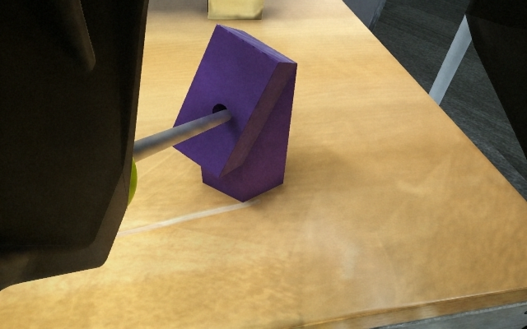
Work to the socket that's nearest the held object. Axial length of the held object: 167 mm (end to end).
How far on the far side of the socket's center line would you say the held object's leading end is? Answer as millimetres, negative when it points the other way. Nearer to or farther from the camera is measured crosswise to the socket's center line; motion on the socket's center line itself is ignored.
-3.8
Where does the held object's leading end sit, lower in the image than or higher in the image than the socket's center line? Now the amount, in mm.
lower, 1.5 mm
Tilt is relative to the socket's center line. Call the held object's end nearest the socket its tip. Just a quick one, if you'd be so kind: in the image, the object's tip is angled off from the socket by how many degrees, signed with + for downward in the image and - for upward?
-3°
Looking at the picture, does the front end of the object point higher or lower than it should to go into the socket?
higher
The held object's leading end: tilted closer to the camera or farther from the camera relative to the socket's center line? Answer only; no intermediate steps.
farther
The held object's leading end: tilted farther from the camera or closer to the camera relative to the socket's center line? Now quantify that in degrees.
farther, 7°
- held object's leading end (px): (227, 114)
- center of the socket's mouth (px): (220, 112)
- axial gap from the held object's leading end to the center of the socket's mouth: 1.6 mm
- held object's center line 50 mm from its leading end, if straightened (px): (149, 135)
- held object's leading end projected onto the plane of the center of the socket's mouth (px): (228, 114)
